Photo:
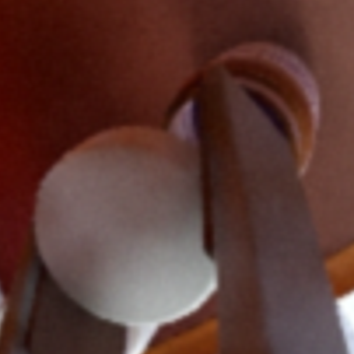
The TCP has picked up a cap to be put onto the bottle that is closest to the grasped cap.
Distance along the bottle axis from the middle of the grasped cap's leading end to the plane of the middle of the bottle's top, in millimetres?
Unclear at this size: about 11 to 27 mm. A closer look would settle it.
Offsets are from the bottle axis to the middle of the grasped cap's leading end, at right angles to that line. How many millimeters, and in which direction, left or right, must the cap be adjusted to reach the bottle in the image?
12.2 mm, right
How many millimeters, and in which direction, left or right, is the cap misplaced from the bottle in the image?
12.2 mm, left
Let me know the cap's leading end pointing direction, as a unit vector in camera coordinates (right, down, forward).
[0.35, -0.19, 0.92]
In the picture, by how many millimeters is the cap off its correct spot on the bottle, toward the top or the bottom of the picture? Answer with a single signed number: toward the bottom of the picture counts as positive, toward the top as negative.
+7.9 mm
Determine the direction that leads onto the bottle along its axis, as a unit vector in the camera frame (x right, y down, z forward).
[0.31, -0.14, 0.94]
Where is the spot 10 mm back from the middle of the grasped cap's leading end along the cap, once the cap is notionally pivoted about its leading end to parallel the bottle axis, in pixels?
(126, 236)
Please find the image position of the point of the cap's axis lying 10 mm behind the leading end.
(125, 239)
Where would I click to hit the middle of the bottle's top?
(226, 153)
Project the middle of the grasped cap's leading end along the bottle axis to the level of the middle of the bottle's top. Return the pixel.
(171, 183)
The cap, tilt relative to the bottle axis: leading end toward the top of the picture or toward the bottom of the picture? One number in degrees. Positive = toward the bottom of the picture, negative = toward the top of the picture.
-3
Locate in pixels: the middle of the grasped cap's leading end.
(142, 218)
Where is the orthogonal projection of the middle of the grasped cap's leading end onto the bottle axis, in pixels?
(206, 184)
